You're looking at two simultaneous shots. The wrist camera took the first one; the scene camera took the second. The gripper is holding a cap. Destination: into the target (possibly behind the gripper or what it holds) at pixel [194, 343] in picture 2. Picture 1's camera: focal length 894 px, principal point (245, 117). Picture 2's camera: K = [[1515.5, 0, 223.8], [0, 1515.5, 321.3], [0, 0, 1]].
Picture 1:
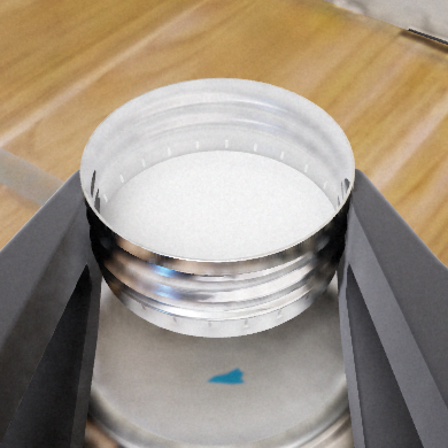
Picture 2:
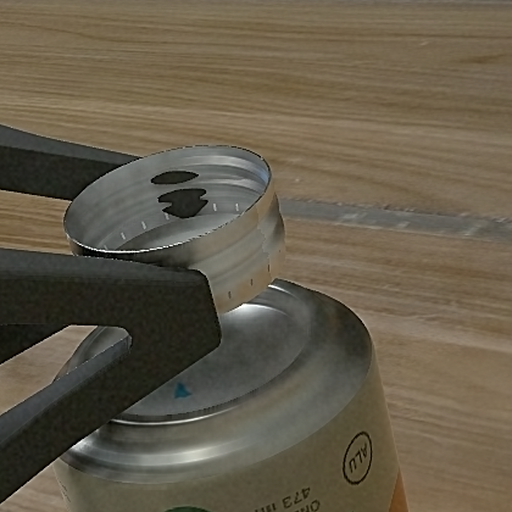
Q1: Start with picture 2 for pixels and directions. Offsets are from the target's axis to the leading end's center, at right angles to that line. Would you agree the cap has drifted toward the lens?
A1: Yes

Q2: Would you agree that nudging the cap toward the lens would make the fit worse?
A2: Yes

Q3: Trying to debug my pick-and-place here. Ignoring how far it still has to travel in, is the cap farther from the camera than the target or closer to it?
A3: Closer

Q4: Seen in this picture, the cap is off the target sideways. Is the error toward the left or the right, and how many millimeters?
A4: Toward the right, 3 mm

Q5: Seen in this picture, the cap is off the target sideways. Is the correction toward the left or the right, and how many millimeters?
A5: Toward the left, 3 mm
